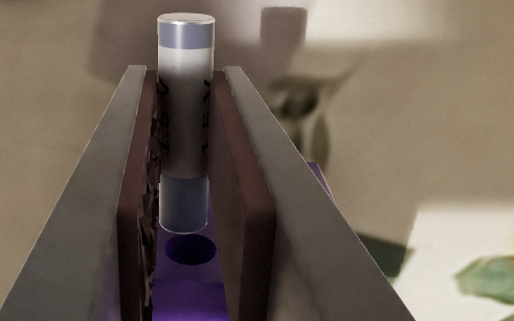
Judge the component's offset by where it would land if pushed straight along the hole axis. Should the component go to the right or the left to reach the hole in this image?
The right

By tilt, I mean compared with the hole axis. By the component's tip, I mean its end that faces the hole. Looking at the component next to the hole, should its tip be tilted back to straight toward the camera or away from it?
Its tip should be tilted back away from the camera.

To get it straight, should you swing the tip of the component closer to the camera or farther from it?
farther

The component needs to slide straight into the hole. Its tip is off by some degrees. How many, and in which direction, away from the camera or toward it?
2 degrees, toward the camera.

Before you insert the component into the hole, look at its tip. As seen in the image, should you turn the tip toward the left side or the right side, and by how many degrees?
The left side, 2 degrees

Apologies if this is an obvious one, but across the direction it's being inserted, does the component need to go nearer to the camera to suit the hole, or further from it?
nearer

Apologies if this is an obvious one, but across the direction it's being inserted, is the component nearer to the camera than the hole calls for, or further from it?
further

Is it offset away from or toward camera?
Away
